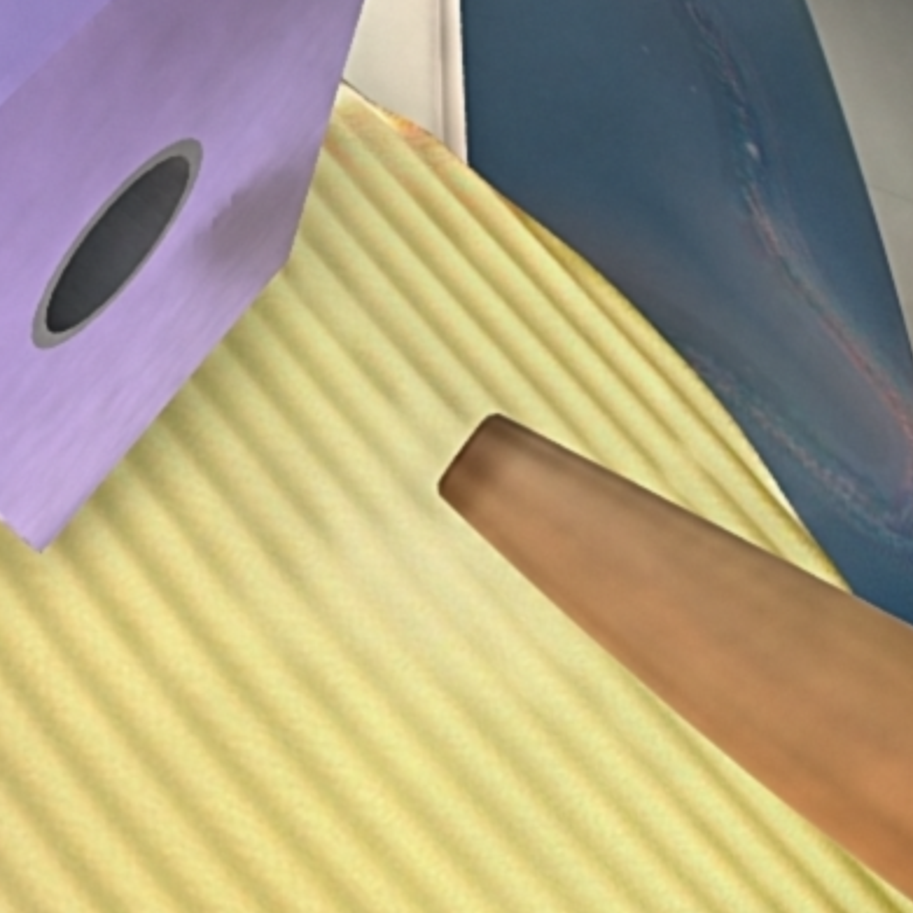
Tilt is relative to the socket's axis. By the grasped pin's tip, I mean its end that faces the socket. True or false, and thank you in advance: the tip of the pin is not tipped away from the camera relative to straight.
False
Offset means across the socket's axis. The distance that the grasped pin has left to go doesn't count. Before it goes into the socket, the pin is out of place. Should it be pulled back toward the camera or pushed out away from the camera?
Pulled back
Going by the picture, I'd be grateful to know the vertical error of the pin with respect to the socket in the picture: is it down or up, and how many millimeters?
Up, 3.6 mm
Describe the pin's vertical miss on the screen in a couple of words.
Too far up
